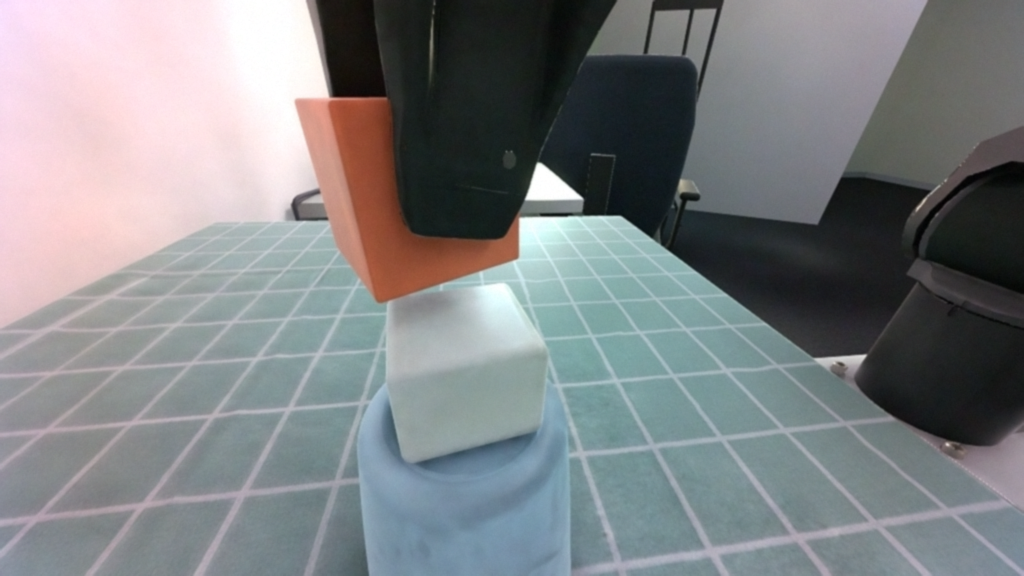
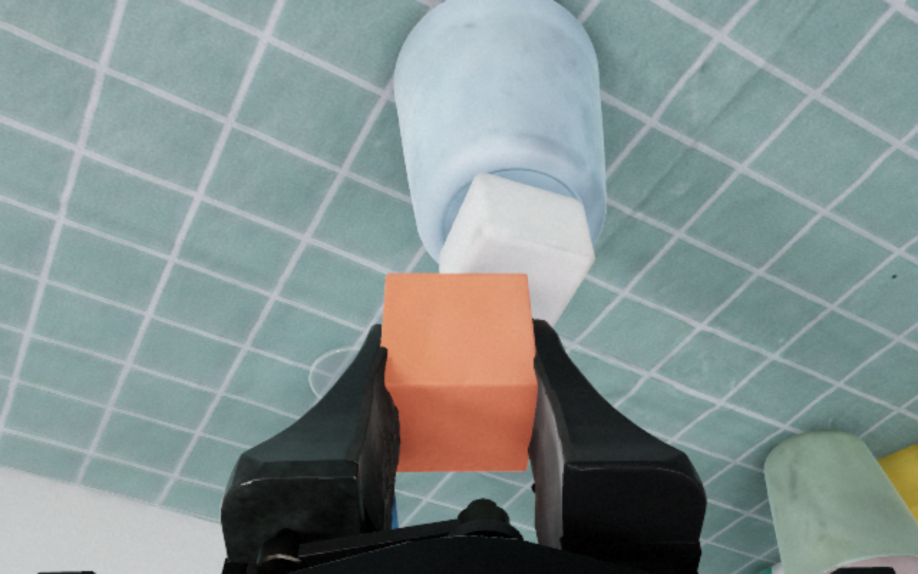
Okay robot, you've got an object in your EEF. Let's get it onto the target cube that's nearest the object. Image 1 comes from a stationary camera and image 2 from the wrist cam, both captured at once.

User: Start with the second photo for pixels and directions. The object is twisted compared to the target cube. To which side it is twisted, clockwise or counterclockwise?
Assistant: Counterclockwise
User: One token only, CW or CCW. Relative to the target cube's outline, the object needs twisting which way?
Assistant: CW
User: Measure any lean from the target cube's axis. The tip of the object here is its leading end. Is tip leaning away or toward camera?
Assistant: toward
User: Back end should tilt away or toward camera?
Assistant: toward
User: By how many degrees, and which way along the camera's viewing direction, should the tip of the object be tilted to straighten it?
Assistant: 2° away from the camera
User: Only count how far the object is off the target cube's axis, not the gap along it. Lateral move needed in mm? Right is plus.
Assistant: 17 mm
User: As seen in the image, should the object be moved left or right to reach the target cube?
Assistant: Right
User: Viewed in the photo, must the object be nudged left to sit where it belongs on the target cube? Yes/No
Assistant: No
